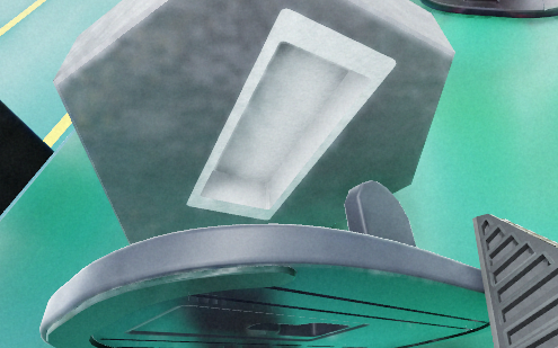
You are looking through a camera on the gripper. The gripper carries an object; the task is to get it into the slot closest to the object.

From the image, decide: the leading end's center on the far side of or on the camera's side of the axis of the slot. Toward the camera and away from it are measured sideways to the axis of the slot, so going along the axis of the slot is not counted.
Far side
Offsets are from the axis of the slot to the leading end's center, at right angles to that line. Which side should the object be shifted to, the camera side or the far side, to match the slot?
The camera side, 11 mm.
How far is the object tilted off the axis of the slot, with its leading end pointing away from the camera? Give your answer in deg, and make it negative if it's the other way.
-5
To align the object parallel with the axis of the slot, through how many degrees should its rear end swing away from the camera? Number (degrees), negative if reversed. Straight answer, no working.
-5
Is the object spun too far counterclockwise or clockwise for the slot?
Clockwise
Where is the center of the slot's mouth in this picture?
(273, 146)
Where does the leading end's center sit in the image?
(295, 227)
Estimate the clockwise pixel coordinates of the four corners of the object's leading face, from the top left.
(221, 257), (367, 175), (390, 187), (245, 262)
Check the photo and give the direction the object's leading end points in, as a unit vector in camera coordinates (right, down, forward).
[-0.11, -0.82, 0.56]
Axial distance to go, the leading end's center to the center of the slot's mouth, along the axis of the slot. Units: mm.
23 mm
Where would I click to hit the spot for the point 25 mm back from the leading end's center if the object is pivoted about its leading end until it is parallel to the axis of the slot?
(302, 312)
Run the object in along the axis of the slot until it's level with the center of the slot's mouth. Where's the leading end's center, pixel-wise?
(290, 167)
